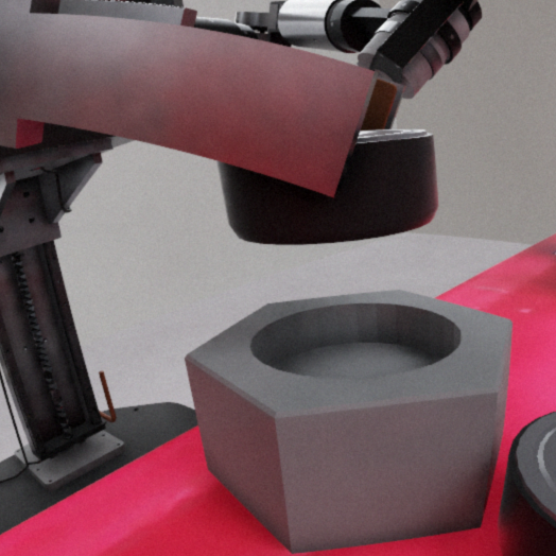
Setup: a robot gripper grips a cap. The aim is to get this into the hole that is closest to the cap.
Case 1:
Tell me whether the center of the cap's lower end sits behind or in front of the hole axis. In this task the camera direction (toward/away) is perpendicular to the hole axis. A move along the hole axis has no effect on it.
behind

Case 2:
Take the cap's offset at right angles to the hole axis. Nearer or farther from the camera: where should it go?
nearer

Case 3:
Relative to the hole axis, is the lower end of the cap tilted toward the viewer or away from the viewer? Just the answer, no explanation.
away

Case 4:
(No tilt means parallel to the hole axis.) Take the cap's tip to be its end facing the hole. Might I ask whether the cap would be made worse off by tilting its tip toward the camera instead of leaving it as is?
No

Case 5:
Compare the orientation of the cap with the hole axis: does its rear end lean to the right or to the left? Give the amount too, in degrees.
1 deg left

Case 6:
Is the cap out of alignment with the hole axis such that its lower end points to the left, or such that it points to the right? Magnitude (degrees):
1 deg right

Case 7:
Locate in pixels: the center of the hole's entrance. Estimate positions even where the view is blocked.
(355, 333)

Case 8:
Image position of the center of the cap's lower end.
(334, 219)

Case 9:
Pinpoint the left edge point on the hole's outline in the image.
(251, 340)

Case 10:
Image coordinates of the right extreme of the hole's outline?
(459, 328)

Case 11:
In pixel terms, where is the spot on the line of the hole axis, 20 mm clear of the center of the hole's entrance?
(345, 214)

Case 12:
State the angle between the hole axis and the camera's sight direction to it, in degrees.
70

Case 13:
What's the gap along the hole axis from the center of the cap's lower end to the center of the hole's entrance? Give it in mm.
18.6 mm

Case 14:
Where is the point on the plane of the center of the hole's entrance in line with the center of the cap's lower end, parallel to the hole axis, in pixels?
(343, 324)
